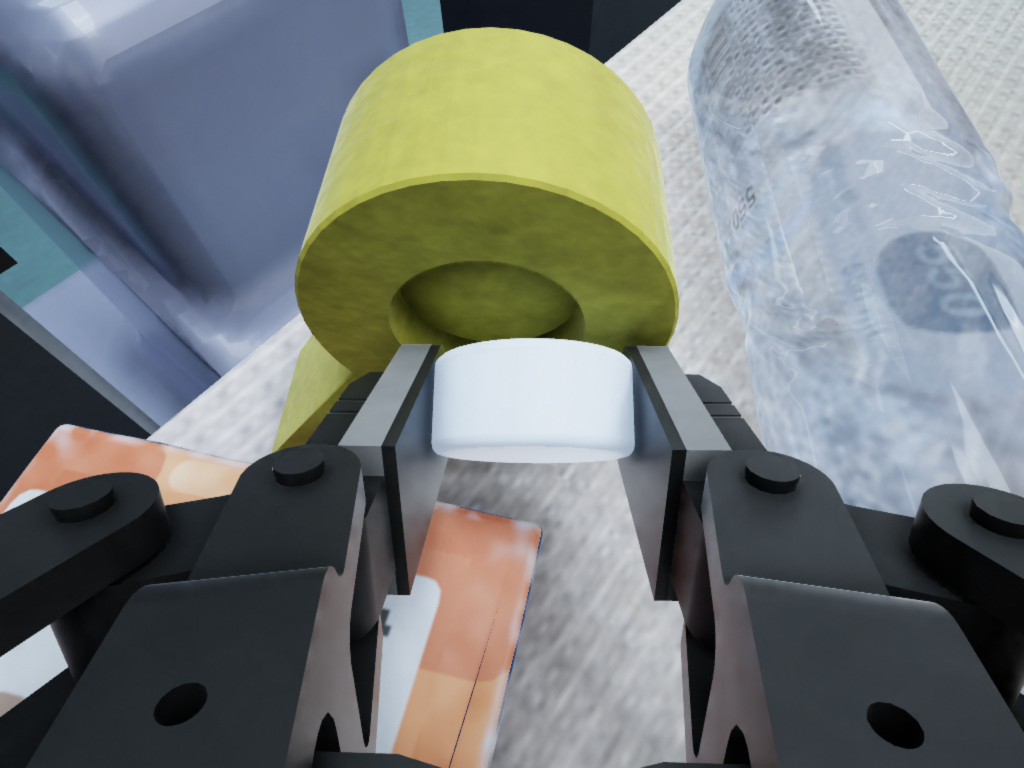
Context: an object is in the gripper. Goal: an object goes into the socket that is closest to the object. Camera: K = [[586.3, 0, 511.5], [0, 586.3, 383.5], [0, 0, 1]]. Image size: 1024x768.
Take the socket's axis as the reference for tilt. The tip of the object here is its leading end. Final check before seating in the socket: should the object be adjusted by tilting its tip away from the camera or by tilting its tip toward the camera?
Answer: It should be adjusted by tilting its tip 19° away from the camera.
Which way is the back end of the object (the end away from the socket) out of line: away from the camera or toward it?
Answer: Away from the camera
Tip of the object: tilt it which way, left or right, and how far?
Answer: 3° to the right
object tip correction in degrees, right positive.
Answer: 3
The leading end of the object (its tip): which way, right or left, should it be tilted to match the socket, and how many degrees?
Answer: Right, 3°
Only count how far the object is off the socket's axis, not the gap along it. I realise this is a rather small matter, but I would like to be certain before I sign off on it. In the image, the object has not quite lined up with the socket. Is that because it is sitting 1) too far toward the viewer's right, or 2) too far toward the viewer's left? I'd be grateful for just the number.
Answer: 1
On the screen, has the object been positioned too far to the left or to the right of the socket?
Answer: It has been positioned too far to the right.
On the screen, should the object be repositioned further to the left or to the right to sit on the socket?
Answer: It should be repositioned further to the left.
